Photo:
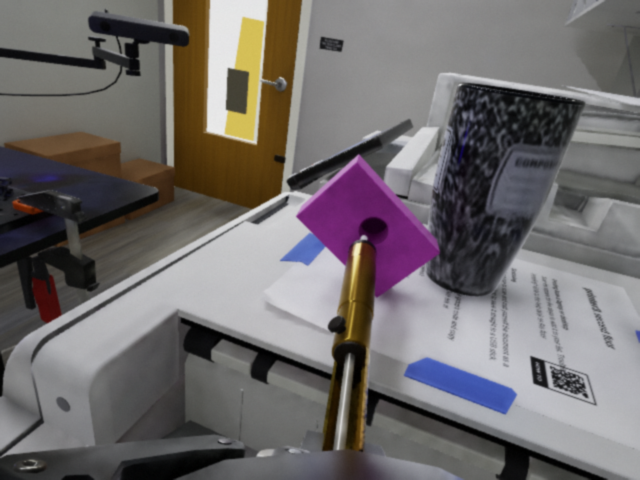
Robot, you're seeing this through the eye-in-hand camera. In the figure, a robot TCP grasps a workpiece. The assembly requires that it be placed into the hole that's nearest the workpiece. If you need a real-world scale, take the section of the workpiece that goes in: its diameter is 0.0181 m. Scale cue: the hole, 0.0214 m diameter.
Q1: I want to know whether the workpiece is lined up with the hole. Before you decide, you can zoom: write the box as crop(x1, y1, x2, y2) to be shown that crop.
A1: crop(320, 200, 420, 300)
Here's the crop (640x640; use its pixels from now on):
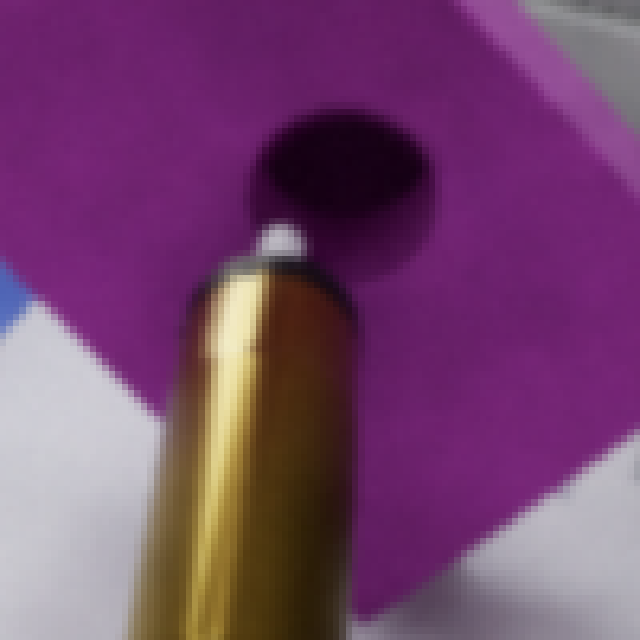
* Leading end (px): (282, 244)
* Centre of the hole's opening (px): (341, 198)
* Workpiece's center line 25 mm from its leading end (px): (269, 351)
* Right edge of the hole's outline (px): (437, 207)
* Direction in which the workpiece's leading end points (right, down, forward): [0.15, -0.45, 0.88]
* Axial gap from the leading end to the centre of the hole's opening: 0 mm
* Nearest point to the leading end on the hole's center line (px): (341, 200)
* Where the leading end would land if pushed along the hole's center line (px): (282, 243)
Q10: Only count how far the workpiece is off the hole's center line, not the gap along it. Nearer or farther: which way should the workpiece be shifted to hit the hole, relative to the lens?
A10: Nearer
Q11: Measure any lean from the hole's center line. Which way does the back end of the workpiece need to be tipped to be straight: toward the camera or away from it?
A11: The back end needs to be tipped toward the camera.
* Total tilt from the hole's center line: 3°
